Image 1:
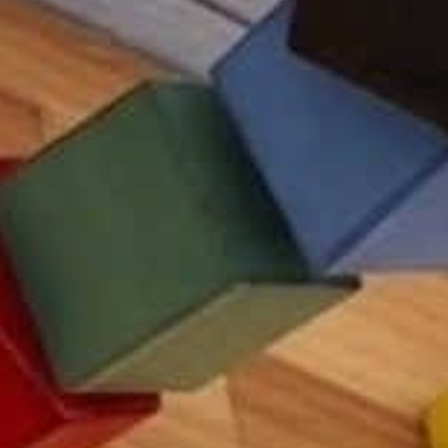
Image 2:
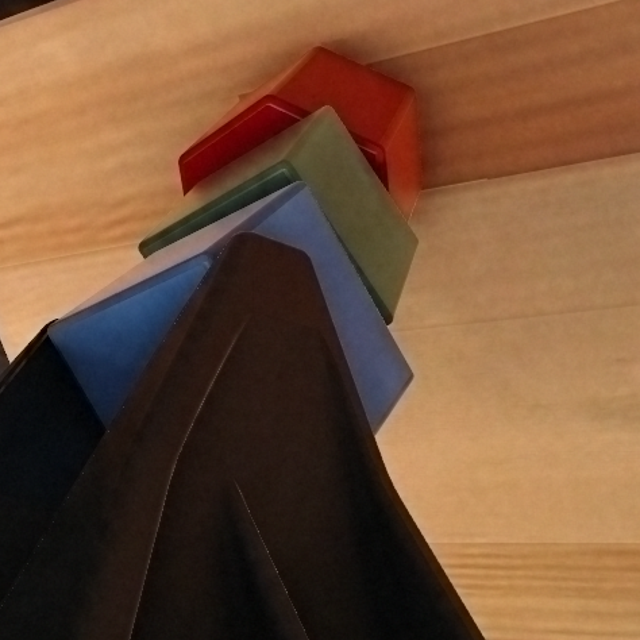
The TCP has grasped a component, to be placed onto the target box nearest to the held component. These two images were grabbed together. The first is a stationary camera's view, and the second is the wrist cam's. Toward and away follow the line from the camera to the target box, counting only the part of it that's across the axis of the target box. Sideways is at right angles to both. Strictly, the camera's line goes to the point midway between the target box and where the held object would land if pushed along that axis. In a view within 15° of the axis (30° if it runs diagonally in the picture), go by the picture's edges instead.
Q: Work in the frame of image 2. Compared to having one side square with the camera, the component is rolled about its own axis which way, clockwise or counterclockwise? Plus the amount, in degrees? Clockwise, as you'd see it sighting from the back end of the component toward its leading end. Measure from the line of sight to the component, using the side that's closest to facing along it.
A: 19° clockwise

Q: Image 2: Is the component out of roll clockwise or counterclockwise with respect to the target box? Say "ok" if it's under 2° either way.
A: ok

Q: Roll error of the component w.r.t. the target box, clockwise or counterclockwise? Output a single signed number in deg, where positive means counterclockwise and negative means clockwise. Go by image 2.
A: -2

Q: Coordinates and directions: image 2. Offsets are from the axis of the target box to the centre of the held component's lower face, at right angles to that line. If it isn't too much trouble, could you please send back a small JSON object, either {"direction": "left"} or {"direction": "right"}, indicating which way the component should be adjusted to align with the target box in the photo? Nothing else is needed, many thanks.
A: {"direction": "left"}

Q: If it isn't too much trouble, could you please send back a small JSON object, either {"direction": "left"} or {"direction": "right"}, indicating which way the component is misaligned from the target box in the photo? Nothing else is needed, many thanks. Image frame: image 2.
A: {"direction": "right"}

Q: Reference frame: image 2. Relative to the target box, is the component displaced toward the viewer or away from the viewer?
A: Toward the viewer

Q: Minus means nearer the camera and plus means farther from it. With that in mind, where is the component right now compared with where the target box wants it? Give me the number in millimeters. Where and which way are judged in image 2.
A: -2 mm
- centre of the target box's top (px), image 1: [260, 181]
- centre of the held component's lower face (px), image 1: [332, 173]
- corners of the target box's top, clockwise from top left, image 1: [148, 72], [282, 85], [370, 288], [237, 284]
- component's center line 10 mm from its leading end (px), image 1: [384, 125]
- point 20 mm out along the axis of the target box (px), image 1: [383, 103]
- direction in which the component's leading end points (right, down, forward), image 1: [-0.60, 0.58, 0.55]
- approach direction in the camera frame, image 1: [-0.72, 0.48, 0.50]
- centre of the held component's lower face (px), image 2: [277, 310]
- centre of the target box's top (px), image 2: [258, 284]
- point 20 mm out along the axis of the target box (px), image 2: [216, 350]
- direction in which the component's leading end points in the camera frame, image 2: [0.54, -0.35, 0.76]
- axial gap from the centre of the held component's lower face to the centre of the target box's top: 7 mm
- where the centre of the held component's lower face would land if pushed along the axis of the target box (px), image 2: [290, 287]
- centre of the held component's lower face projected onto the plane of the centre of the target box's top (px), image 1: [287, 201]

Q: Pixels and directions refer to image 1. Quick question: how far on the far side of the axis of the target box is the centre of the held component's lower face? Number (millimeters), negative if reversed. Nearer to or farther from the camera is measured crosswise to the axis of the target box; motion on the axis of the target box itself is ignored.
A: 3

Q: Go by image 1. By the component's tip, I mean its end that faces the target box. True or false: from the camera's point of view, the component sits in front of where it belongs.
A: False
